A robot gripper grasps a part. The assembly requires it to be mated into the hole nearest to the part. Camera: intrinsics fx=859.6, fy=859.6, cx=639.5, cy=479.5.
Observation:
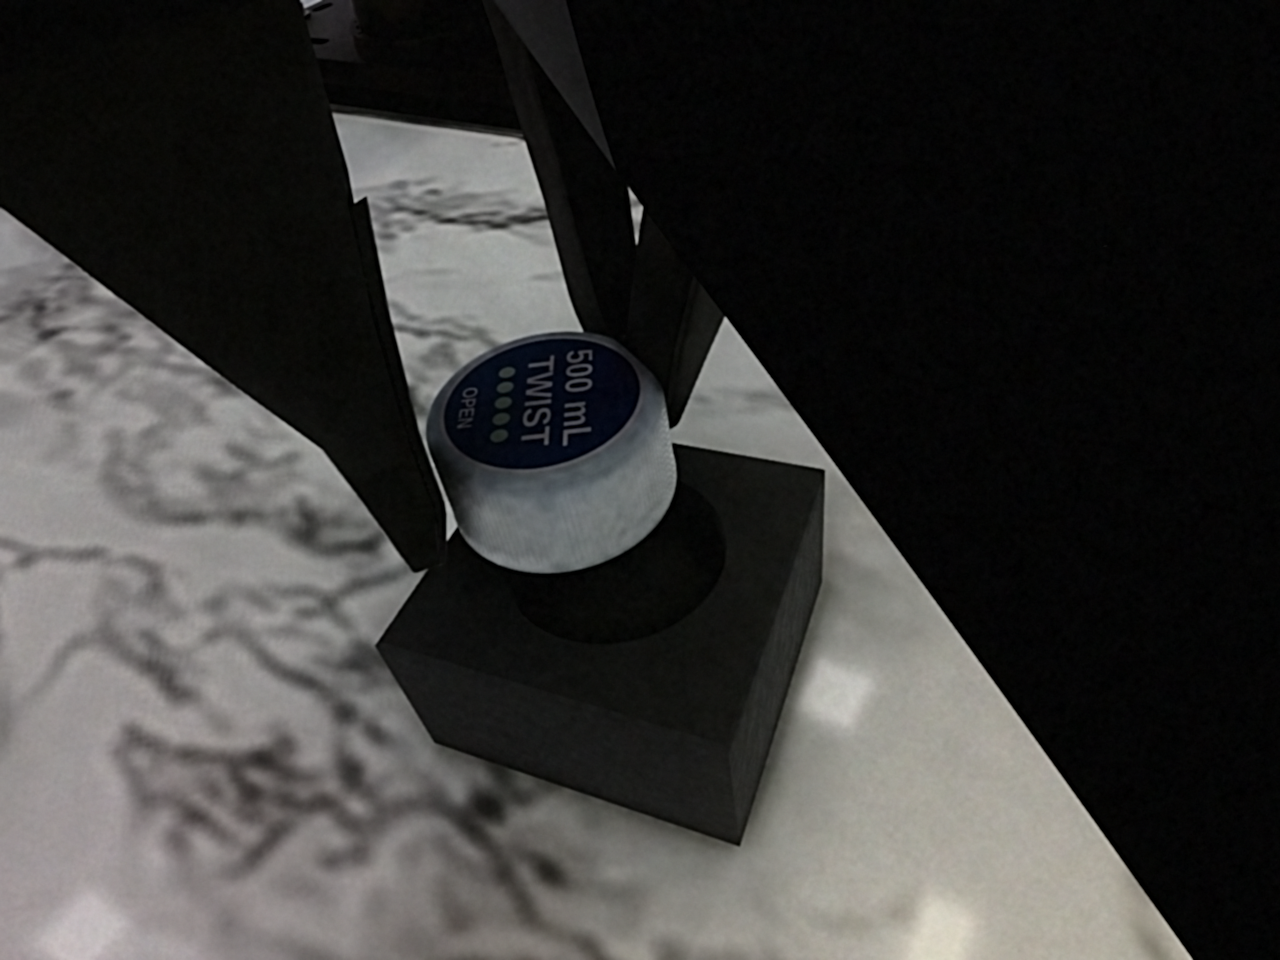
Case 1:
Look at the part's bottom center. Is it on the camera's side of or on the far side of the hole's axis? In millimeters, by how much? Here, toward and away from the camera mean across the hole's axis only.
Far side, 3.7 mm

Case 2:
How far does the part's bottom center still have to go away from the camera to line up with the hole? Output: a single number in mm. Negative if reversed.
-3.7

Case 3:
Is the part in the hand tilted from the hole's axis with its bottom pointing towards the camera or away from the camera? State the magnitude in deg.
Away, 1°

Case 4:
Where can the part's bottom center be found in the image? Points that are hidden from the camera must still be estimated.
[564, 484]

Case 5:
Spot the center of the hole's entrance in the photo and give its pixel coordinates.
[614, 549]

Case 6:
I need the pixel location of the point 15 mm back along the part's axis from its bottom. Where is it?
[542, 401]

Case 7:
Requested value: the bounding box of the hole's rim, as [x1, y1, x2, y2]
[504, 470, 726, 643]

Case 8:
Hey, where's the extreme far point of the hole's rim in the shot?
[594, 475]

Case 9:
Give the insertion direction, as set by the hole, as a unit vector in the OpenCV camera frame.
[0.13, 0.70, 0.70]

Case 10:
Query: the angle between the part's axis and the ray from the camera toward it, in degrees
46°

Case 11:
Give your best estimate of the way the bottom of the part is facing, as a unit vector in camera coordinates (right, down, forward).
[0.12, 0.69, 0.71]

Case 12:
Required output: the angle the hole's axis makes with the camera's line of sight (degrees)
41°

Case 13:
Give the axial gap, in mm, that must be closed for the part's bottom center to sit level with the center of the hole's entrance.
11.2 mm

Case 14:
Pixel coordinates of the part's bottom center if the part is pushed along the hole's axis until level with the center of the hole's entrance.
[579, 538]
